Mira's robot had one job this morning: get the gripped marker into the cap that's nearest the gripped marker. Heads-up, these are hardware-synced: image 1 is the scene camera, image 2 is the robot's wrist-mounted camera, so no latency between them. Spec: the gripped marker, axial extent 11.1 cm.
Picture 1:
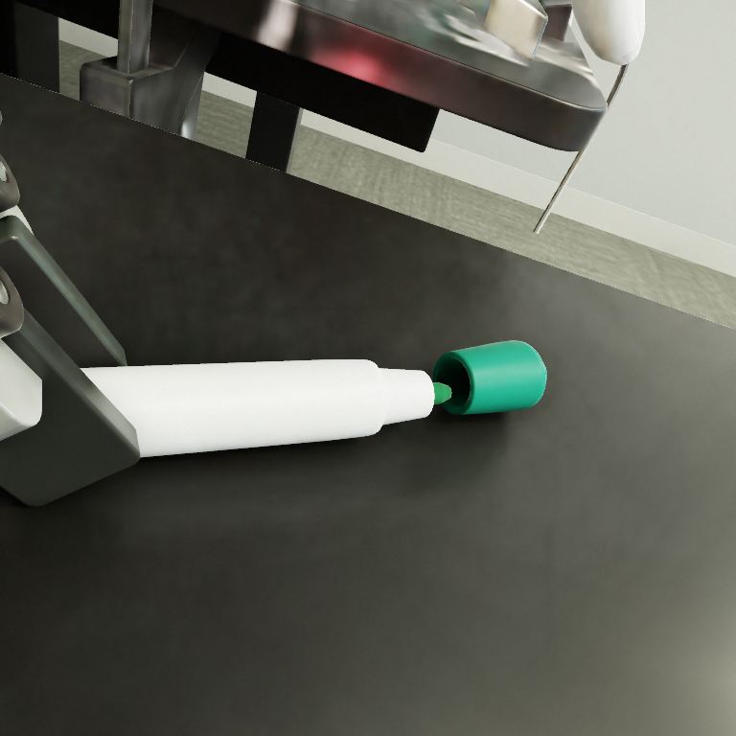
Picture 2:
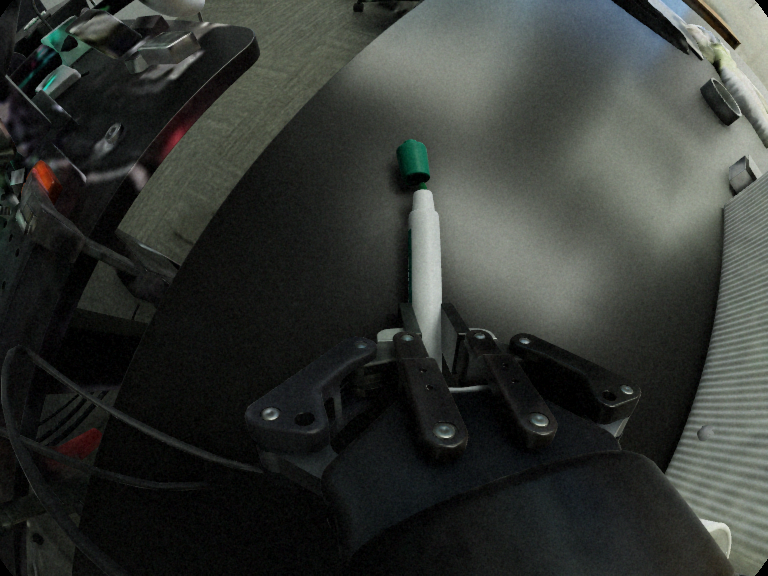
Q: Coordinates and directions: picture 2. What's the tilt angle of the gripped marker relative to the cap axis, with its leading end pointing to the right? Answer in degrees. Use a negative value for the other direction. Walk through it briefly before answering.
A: Leading end at (422, 183)
50 mm back along its center line: (424, 263)
If it were straight, that would be at (433, 262)
The difference has a component of 8.8 px to the left
At about 1.82 px/mm, that's 8.8 / 1.82 = 4.8 mm
Its rear end leans asin(4.8 / 50) = 6° that way, so its leading end points to the right
Answer: 6

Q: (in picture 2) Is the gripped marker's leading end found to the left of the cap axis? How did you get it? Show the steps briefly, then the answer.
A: Leading end at (422, 183), cap at (416, 179)
Gap along the axis ≈ 3.3 mm
Pushed straight in, it lands at (421, 178)
Its miss has a component of 5.3 px to the right
Scale that way ≈ 1.66 px/mm
Offset = 5.3 / 1.66 = 3.2 mm
Answer: No
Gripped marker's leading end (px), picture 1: (448, 392)
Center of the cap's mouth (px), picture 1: (452, 383)
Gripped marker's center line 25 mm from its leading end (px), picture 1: (353, 398)
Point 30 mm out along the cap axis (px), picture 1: (345, 397)
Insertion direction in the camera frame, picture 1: [0.87, -0.09, 0.49]
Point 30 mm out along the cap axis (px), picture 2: (422, 224)
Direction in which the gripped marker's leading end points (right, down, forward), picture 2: [0.02, -0.98, 0.20]
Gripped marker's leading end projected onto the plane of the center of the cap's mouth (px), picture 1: (459, 390)

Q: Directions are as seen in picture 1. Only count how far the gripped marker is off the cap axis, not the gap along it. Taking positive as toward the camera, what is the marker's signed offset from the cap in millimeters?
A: +2.5 mm

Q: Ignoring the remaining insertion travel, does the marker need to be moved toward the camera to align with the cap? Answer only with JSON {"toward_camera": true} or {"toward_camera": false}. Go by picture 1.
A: {"toward_camera": false}
